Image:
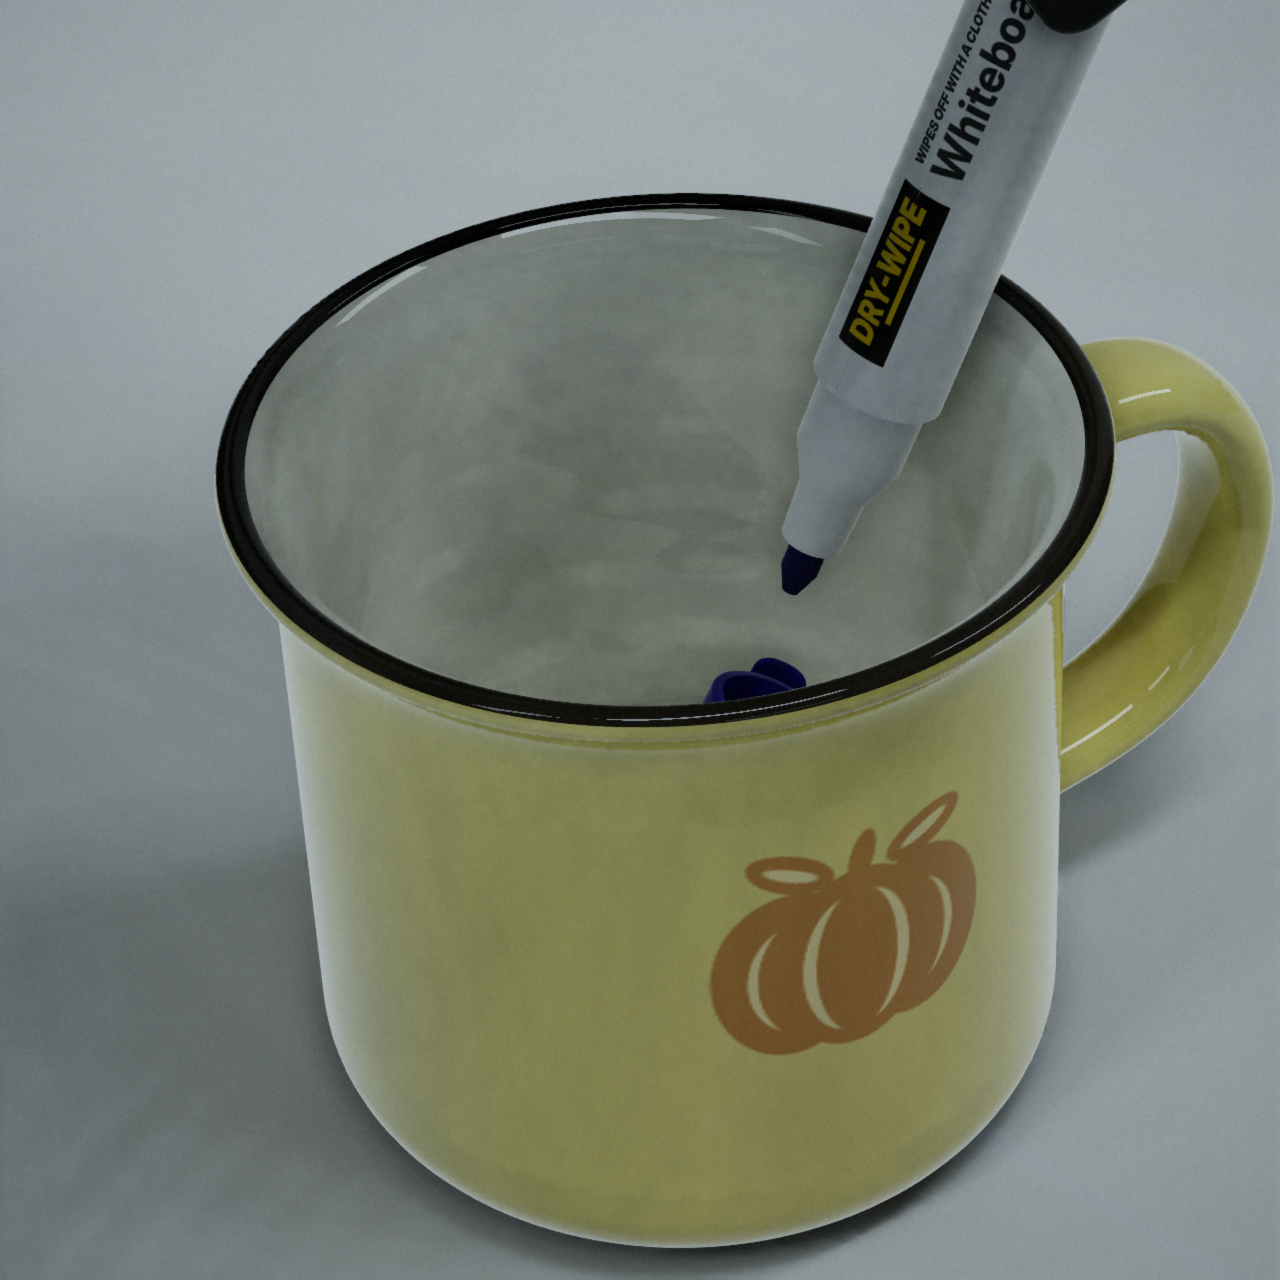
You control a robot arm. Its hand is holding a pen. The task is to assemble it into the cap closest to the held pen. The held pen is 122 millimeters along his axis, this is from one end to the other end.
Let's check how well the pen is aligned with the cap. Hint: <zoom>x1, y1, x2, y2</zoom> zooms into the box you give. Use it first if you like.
<zoom>560, 350, 1010, 800</zoom>
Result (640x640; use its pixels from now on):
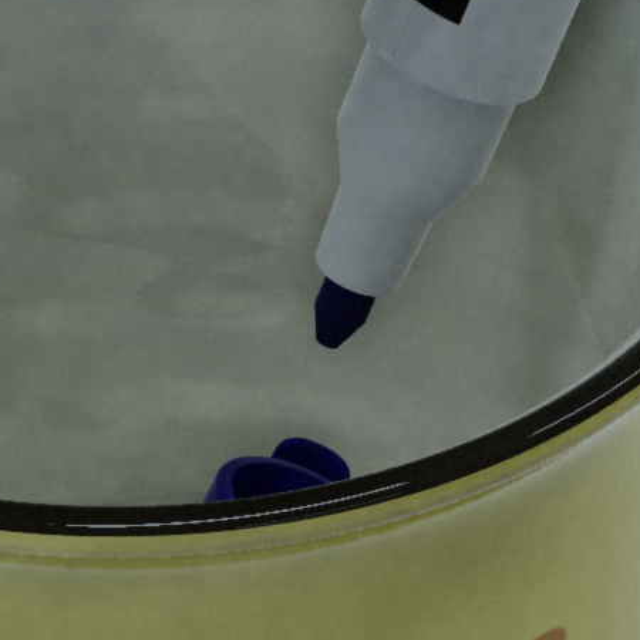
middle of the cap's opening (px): [304, 513]
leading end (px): [325, 346]
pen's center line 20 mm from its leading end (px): [412, 141]
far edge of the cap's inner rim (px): [321, 481]
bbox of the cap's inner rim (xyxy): [232, 462, 376, 564]
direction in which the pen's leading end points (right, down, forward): [-0.32, 0.80, 0.50]
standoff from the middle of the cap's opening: 13 mm
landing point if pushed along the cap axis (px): [254, 474]
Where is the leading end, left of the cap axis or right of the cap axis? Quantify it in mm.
5 mm left
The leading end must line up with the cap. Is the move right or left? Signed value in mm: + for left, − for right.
-5
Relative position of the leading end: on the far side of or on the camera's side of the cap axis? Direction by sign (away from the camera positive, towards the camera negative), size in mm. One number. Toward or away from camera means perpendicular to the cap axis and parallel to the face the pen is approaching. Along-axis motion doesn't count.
+2
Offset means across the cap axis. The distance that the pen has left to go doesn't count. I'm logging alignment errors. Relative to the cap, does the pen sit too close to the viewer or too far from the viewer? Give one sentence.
It sits too far from the viewer.
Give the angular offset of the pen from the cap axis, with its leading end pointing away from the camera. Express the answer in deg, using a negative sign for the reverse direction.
+4
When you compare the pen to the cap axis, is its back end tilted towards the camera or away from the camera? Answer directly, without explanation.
towards
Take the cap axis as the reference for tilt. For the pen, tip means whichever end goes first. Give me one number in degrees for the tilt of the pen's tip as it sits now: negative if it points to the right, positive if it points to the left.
-5°
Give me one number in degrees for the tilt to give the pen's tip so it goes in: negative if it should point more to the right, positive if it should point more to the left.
+5°
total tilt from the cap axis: 7 deg
